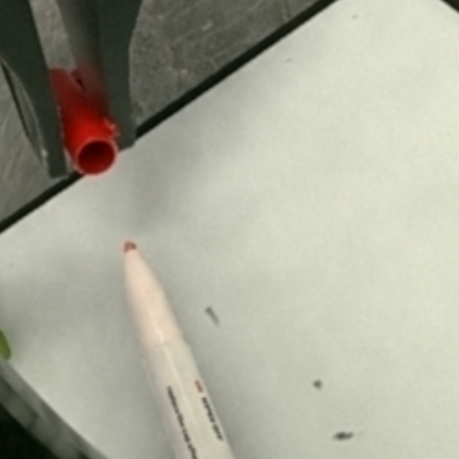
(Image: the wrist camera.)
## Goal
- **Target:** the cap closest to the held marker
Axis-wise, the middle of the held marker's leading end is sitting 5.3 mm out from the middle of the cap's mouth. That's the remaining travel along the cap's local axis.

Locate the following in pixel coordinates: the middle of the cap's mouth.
[96, 156]

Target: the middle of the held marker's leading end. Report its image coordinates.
[127, 242]

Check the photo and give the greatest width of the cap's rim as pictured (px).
38 px

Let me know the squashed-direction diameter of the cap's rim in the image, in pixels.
31 px

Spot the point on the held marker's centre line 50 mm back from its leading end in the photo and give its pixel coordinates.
[192, 423]

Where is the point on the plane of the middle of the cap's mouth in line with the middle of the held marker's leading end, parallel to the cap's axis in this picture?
[120, 229]

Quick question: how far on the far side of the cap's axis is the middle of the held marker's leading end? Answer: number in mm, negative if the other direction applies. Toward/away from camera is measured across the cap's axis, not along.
23.4

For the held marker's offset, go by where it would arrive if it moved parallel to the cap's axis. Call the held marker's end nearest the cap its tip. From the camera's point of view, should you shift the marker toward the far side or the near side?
The near side

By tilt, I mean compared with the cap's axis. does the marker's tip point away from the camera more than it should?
no

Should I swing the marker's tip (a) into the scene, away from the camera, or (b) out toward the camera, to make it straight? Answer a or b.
a

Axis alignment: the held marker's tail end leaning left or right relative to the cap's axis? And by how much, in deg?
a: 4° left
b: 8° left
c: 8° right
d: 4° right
b

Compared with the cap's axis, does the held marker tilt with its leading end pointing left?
No
